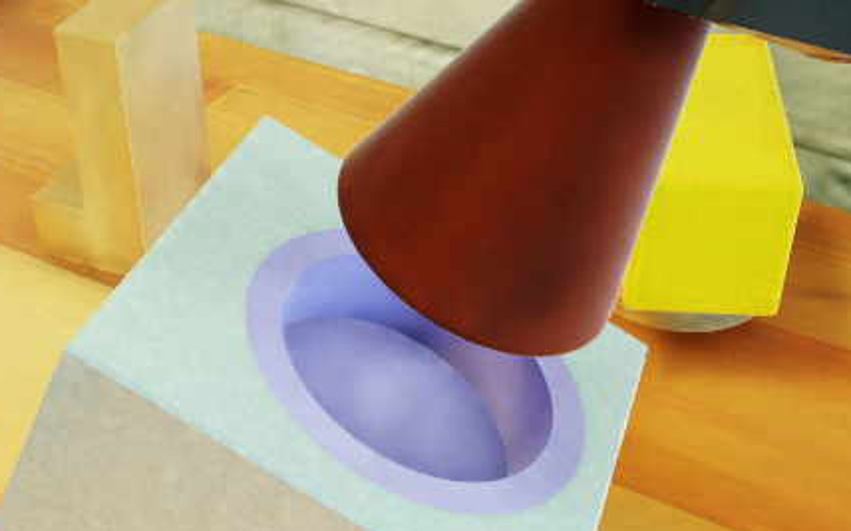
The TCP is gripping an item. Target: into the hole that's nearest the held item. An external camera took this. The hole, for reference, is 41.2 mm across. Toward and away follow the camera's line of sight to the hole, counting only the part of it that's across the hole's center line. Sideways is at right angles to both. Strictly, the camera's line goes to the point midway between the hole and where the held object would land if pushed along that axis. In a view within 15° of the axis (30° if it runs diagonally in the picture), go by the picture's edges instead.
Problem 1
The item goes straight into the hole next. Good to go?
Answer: Not yet. Shift the item 2.7 mm to the right and 2.2 mm further from the camera. Then slide it straight in.
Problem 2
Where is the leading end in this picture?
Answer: (473, 244)
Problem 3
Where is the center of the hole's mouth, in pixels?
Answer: (421, 361)
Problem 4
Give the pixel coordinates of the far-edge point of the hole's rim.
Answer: (467, 289)
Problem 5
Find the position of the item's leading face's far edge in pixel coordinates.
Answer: (518, 179)
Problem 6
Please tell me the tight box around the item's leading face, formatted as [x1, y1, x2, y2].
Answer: [334, 139, 606, 362]
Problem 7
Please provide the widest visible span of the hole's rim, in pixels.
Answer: 302 px
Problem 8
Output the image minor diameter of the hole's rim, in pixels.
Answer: 186 px
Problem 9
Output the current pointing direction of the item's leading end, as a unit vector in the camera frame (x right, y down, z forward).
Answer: [-0.41, 0.63, 0.66]
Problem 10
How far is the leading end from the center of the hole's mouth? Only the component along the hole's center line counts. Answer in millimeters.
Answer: 21.9 mm
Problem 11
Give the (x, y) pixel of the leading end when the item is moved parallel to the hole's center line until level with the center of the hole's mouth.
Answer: (398, 359)
